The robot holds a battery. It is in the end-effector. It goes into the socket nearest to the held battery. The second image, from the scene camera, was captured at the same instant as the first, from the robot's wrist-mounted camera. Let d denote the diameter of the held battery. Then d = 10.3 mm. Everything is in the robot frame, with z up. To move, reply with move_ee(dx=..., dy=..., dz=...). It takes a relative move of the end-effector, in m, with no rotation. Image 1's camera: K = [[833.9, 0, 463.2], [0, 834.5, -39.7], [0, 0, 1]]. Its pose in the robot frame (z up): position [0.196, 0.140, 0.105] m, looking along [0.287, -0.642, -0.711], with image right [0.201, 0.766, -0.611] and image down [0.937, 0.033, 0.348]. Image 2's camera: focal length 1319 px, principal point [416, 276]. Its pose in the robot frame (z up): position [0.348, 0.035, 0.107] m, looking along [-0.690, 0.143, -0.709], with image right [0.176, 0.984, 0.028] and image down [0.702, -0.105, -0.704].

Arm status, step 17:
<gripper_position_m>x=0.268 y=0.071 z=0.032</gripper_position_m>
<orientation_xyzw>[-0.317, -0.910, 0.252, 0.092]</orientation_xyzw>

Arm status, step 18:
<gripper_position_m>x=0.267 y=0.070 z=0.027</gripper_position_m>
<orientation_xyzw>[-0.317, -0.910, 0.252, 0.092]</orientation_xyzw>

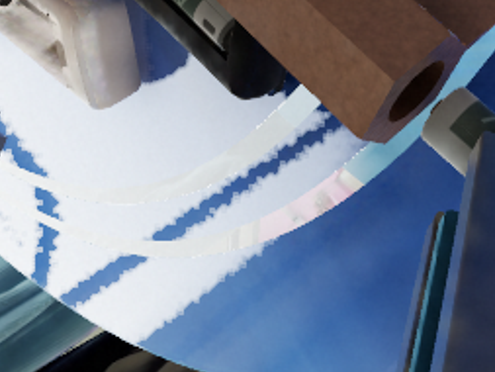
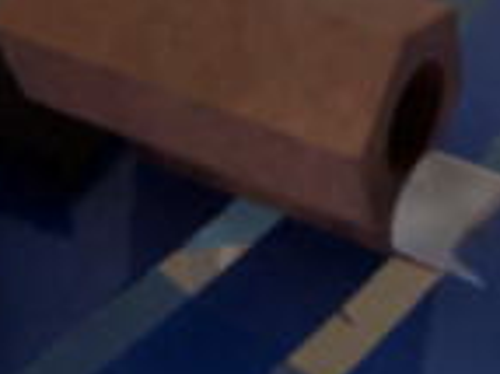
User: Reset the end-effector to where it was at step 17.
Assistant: move_ee(dx=0.001, dy=0.001, dz=0.005)

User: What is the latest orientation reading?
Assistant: [-0.317, -0.910, 0.252, 0.092]

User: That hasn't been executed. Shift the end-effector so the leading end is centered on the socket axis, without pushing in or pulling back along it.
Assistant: move_ee(dx=-0.004, dy=0.003, dz=0.005)

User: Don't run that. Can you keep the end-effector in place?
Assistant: move_ee(dx=0.000, dy=0.000, dz=0.000)
